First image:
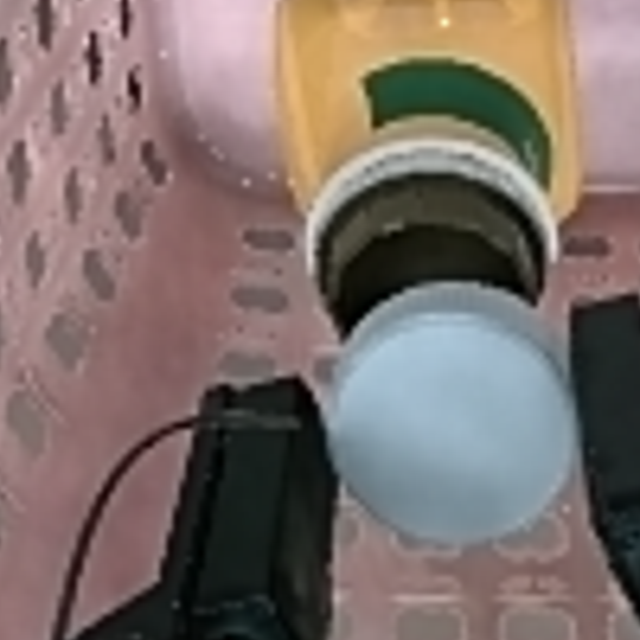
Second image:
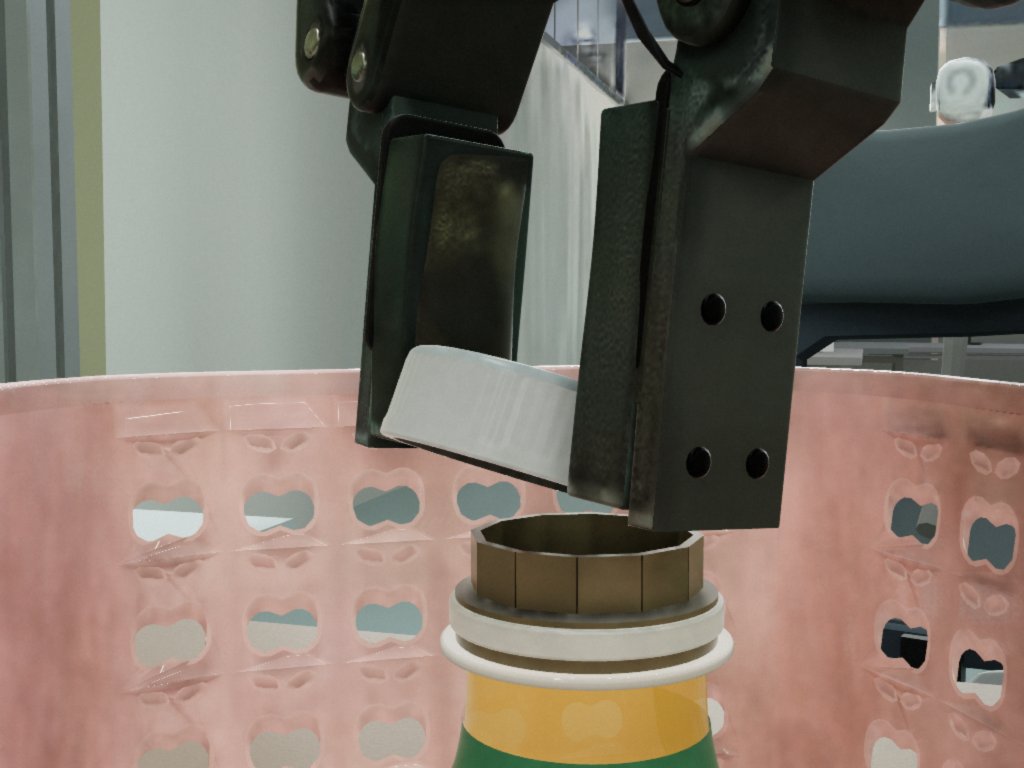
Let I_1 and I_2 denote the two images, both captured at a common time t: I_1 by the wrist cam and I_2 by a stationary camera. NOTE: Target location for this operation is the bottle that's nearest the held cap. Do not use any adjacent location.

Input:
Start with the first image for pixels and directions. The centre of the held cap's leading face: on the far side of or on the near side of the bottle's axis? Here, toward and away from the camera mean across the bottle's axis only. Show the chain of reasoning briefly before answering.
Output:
The first image: leading end at [456, 399], bottle at [430, 302]
The second image: leading end at [515, 474], bottle at [585, 532]
Let g be the gap along the axis, d the offset away from the first image's camera, and s the offset to the right in the first image
s ≈ 3.8 mm
In the first image it looks 15.1 mm out along the axis: 0.62 g + 0.78 d - 0.01 s = 15.1
In the second image it looks 7.7 mm out along the axis: 0.98 g - 0.07 d - 0.18 s = 7.7
Solving: g = 9.4 mm, d = 11.9 mm
Answer: far side
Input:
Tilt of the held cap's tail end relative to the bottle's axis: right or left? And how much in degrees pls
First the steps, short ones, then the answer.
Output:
Leading end at [456, 399]
10 mm back along its center line: [452, 426]
If it were straight, that would be at [458, 445]
The difference has a component of 5.2 px left
At about 6.7 px/mm, that's 5.2 / 6.7 = 0.8 mm
Its tail end leans asin(0.8 / 10) = 5° that way, so its leading end points right
Answer: left, 5°
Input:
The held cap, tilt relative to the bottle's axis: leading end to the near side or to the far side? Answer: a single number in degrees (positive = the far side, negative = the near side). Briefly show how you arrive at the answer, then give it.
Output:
If it were straight, the held cap would be seen about 43° from end-on
It's seen about 24° from end-on
Its tail end leans 43 - 24 = 19° to the near side, so its leading end points to the far side
Answer: +19
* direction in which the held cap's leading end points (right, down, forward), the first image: [0.07, -0.25, 0.97]
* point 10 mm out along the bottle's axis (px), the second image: [586, 463]
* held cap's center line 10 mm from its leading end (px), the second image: [536, 404]
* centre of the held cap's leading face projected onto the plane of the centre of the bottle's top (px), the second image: [515, 542]
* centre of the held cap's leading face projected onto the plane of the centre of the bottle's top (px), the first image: [455, 359]
